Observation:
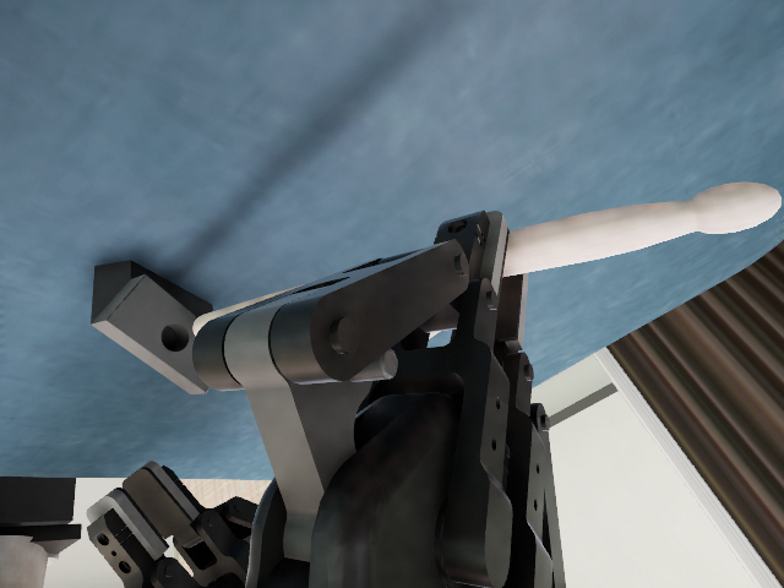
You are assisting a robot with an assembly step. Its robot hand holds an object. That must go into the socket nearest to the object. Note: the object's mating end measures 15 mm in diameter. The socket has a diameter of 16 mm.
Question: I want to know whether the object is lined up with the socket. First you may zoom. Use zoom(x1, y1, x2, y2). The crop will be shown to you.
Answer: zoom(100, 280, 230, 410)
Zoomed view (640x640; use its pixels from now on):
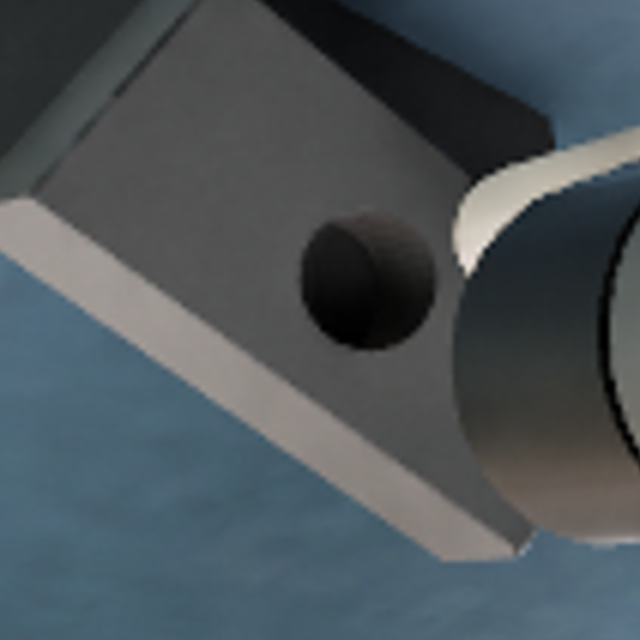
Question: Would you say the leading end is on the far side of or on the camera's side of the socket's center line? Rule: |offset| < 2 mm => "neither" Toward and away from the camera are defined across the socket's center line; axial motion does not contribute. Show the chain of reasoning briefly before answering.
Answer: Leading end at (506, 239), socket at (370, 279)
Gap along the axis ≈ 16.8 mm
Pushed straight in, it lands at (418, 256)
Its miss has a component of 51.9 px away from the camera
Scale that way ≈ 8.46 px/mm
Offset = 51.9 / 8.46 = 6.1 mm
Answer: Far side
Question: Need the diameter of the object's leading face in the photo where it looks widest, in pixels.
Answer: 126 px
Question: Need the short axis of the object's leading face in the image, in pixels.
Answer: 112 px
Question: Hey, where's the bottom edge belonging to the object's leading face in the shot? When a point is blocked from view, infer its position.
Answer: (519, 301)
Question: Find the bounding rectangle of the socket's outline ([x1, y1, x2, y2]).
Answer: [299, 208, 437, 350]
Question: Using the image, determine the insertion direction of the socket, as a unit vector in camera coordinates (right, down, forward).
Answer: [-0.82, 0.16, 0.54]
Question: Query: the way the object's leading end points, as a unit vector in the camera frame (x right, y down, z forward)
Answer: [-0.83, 0.19, 0.52]
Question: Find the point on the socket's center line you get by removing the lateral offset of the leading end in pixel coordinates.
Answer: (457, 262)
